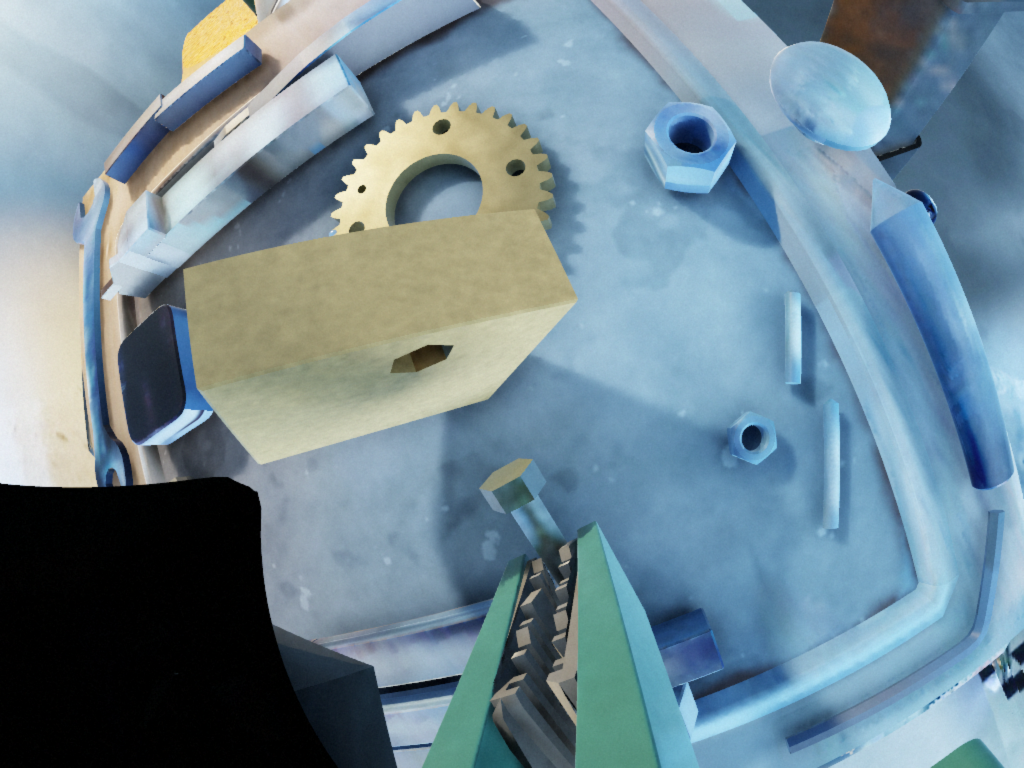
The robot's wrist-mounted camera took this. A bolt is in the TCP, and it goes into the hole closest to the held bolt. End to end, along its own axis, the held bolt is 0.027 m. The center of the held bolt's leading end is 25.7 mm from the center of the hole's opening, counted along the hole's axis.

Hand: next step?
Tilt the bolt's rear end 11 degrees left and 20 degrees closer to the camera, pivoting on its leading end. Shift the bolt 7.2 mm left. Then slide it straight in.
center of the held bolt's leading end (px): (505, 474)
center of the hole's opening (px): (421, 359)
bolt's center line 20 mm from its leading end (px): (558, 557)
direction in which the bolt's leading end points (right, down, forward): [-0.50, -0.85, -0.15]
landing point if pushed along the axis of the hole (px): (457, 346)
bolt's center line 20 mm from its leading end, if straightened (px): (546, 576)
